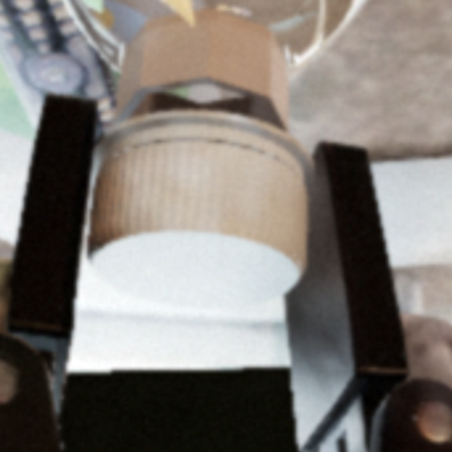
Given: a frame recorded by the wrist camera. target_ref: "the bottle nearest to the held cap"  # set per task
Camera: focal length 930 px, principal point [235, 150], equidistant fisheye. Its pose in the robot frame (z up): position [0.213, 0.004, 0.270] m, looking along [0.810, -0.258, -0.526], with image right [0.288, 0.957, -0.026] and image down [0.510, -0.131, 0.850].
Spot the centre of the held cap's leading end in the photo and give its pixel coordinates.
[201, 167]
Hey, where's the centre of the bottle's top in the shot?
[201, 128]
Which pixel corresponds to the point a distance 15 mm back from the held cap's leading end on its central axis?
[195, 269]
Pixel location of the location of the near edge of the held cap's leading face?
[205, 108]
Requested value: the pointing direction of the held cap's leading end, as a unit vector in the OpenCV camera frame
[0.04, -0.87, 0.49]
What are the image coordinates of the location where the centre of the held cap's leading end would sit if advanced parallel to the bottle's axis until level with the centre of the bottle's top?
[203, 128]
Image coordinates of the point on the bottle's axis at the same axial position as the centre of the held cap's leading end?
[199, 167]
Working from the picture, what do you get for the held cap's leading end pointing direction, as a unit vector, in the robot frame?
[-0.04, 0.03, -1.00]
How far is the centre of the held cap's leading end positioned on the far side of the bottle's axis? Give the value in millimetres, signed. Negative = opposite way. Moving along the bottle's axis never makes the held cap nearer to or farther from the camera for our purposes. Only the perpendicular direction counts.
-0.1
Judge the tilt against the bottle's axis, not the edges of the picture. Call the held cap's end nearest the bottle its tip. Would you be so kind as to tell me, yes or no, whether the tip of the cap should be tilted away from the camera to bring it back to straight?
Yes
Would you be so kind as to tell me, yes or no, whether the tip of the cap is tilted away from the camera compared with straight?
No
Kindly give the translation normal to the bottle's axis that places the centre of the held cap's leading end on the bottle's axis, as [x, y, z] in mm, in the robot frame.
[0.0, -0.3, 0.0]
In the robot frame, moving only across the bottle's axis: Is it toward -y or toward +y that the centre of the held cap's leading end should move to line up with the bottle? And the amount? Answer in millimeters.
-y, 0.3 mm
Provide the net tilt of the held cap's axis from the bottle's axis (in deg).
3°
